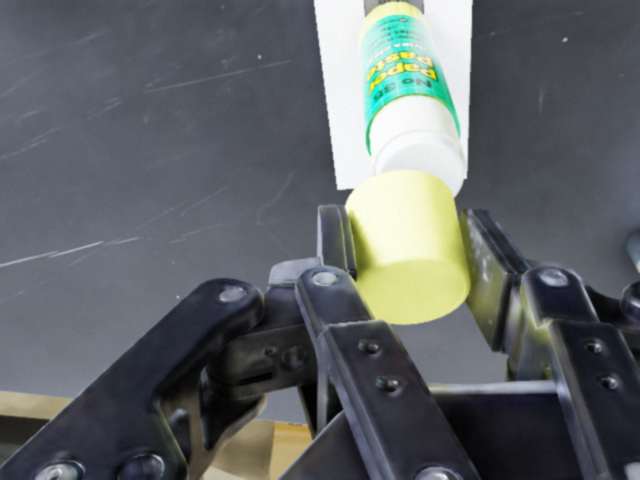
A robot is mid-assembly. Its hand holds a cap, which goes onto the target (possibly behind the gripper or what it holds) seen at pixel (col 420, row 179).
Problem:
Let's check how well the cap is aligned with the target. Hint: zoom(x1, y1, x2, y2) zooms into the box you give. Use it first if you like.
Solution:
zoom(250, 70, 510, 330)
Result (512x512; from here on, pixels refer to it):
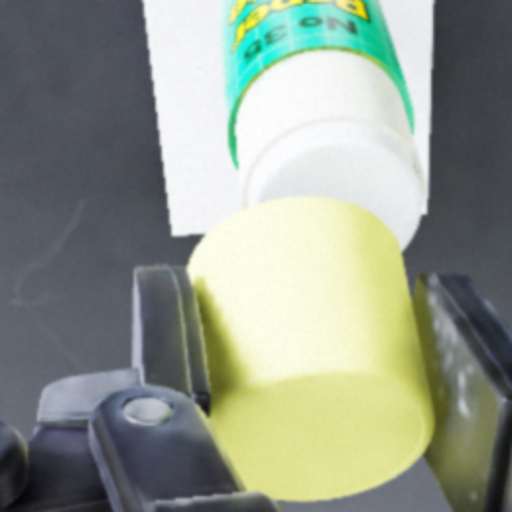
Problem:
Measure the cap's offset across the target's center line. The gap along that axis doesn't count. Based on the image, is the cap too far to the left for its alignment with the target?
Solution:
Yes
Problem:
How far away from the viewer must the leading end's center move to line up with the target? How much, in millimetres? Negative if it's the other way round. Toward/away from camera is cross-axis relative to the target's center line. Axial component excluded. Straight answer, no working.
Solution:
-3
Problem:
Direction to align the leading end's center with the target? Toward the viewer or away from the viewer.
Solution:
Toward
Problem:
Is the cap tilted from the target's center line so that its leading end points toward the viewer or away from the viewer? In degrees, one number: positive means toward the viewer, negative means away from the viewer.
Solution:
12
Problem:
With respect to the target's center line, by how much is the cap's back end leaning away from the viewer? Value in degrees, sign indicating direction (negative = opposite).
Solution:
12
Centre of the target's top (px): (336, 215)
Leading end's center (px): (293, 273)
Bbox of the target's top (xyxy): [250, 139, 423, 285]
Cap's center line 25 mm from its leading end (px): (313, 415)
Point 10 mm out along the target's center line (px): (343, 255)
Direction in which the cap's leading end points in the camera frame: [-0.02, -0.77, 0.64]
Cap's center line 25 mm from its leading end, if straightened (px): (308, 388)
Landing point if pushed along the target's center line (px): (289, 240)
